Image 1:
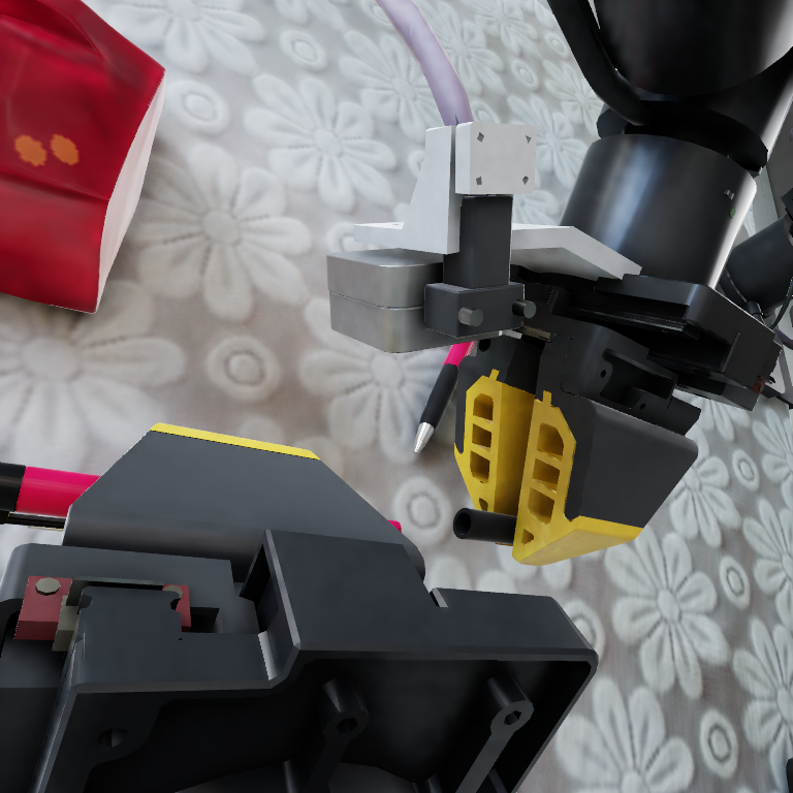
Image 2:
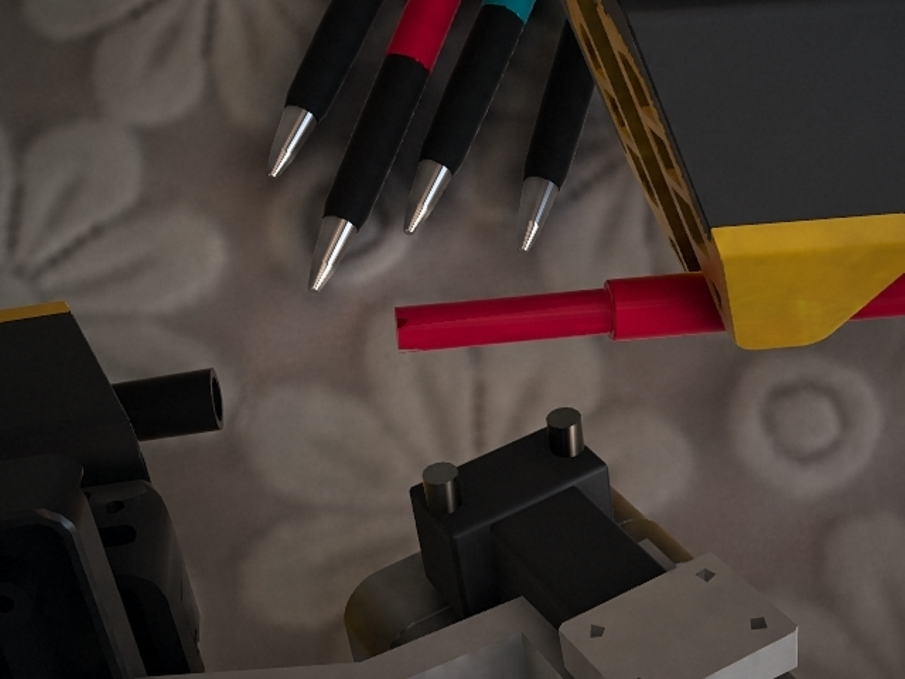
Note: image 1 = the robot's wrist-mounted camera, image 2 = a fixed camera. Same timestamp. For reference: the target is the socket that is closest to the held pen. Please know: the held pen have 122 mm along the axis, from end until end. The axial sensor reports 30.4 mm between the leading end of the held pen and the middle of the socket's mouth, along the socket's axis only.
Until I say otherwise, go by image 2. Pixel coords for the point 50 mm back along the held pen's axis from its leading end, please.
[698, 303]
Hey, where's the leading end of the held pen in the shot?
[396, 330]
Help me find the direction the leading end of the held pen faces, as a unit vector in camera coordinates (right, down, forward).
[-0.99, 0.09, -0.08]
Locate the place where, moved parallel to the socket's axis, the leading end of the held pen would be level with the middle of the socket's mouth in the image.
[211, 358]
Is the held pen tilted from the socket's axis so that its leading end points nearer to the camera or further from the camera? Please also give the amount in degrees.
nearer, 5 degrees
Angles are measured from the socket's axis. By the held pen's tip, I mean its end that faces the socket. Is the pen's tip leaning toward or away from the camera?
It's leaning toward the camera.
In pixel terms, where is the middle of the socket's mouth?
[217, 399]
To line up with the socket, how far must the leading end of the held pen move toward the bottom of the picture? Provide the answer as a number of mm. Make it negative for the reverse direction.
6.7
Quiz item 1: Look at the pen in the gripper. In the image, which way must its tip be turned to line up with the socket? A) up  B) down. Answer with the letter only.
B
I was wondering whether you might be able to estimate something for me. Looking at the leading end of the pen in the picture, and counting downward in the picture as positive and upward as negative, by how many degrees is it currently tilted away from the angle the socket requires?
-4°
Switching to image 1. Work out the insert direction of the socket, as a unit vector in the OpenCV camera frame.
[0.80, 0.22, 0.56]
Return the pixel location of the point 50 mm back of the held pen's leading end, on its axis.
[232, 514]
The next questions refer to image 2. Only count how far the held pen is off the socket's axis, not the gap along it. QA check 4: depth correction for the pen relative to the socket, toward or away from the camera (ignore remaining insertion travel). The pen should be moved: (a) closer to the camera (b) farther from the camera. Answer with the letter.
a
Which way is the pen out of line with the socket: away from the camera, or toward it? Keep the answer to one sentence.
It is out of line away from the camera.
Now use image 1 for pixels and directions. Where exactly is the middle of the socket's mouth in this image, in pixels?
[463, 523]
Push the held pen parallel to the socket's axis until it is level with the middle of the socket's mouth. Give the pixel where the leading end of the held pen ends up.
[468, 542]
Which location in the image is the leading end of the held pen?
[395, 533]
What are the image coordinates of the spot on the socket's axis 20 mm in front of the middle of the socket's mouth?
[417, 517]
